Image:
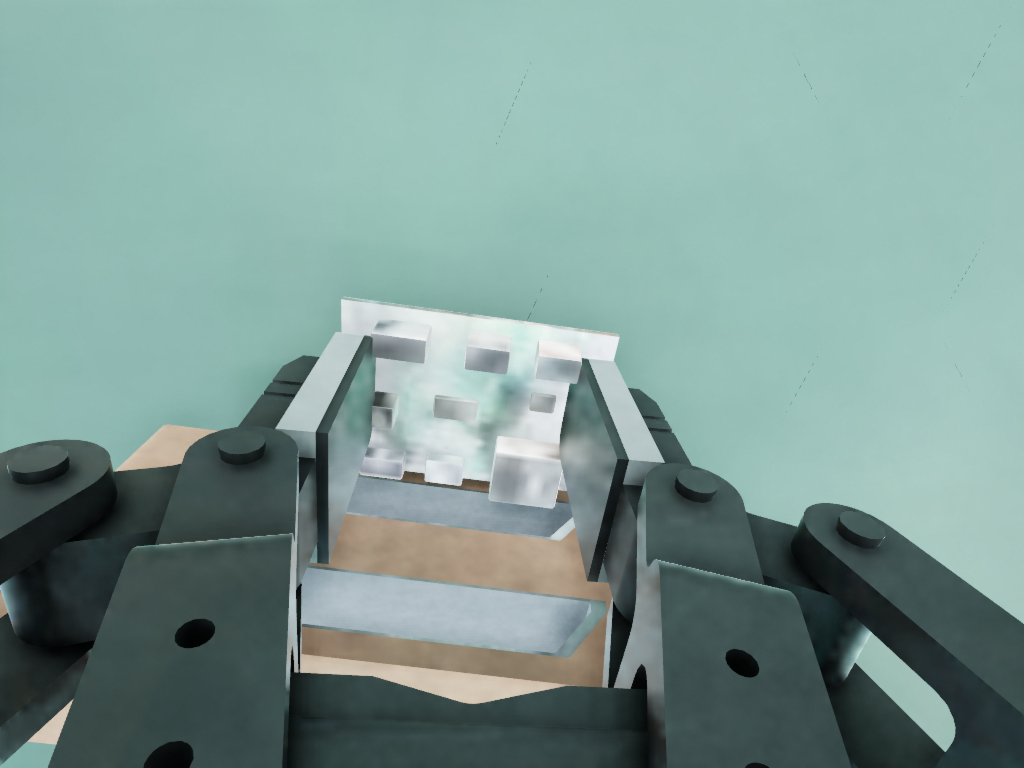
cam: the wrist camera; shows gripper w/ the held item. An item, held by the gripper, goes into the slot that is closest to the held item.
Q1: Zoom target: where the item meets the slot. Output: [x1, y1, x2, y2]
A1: [140, 60, 720, 640]
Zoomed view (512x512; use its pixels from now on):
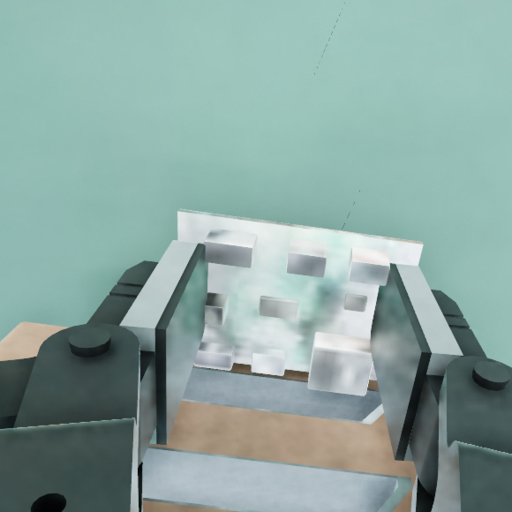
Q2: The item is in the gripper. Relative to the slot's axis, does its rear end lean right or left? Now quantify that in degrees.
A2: 0°
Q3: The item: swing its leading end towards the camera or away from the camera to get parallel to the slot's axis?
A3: Towards
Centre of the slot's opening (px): [272, 393]
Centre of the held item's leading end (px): [283, 376]
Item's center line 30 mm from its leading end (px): [296, 268]
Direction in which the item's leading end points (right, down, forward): [-0.13, 0.86, 0.50]
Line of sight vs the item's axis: 50°
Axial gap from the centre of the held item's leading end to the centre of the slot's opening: 2.6 mm
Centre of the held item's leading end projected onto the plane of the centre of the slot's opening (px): [282, 385]
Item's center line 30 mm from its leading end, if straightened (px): [297, 265]
